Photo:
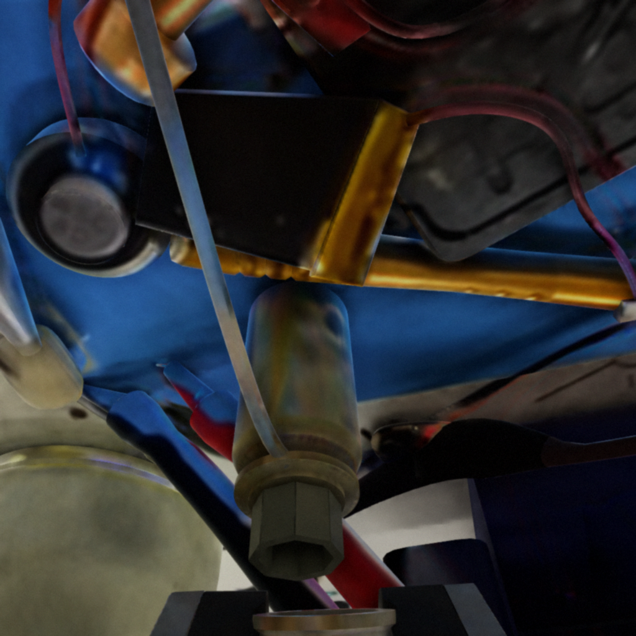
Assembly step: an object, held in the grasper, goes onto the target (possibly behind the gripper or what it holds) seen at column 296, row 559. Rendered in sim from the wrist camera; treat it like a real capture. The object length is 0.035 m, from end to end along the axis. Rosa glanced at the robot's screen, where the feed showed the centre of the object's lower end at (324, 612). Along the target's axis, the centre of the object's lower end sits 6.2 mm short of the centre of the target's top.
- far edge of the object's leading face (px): (322, 609)
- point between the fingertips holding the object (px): (324, 627)
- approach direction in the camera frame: [-0.02, -0.63, 0.77]
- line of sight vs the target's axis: 64 degrees
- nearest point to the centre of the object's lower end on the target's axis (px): (296, 604)
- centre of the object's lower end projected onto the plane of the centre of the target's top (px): (322, 567)
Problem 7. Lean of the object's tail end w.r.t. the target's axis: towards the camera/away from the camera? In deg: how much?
24 degrees away
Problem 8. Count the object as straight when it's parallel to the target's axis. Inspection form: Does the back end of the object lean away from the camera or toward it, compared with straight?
The back end leans 24° away from the camera.
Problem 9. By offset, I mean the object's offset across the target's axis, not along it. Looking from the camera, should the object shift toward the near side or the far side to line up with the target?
Near side
